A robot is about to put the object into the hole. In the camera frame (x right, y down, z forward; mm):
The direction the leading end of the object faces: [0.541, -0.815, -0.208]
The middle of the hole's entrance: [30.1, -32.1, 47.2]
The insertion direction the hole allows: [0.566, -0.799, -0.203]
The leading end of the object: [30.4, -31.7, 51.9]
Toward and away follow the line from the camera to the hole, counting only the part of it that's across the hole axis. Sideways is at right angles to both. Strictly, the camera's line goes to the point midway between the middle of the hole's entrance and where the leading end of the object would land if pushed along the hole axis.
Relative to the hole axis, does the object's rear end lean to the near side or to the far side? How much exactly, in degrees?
0°
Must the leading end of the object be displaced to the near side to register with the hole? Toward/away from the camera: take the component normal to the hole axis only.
Yes
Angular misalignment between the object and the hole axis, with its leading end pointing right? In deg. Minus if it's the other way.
-2
